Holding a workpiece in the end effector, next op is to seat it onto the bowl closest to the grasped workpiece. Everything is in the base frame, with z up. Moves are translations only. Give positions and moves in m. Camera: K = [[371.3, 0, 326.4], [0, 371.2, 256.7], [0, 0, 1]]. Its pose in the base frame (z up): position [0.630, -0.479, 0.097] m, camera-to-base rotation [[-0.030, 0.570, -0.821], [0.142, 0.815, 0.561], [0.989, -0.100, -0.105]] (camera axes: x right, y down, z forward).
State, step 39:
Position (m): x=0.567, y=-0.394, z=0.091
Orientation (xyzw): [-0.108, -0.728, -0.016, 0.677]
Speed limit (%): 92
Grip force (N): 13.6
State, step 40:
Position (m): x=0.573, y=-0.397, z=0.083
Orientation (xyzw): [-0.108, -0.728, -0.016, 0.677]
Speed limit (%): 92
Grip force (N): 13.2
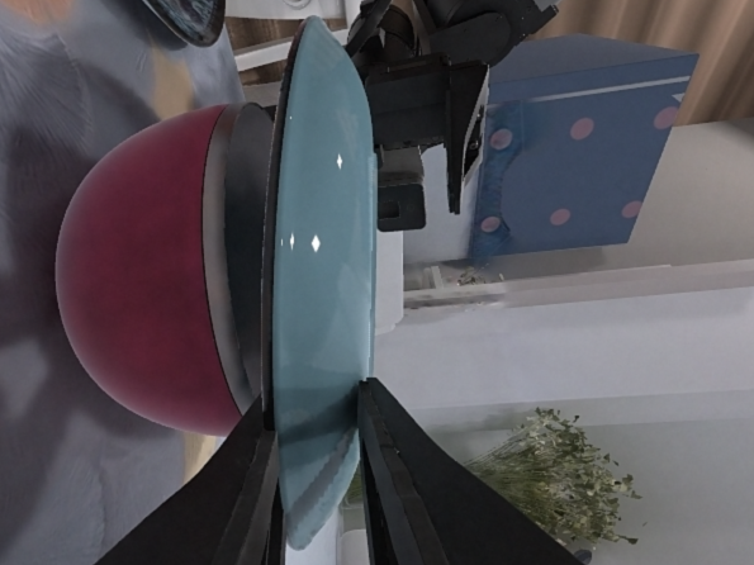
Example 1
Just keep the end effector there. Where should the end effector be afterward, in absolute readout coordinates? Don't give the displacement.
x=0.573, y=-0.397, z=0.083

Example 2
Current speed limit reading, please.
92%
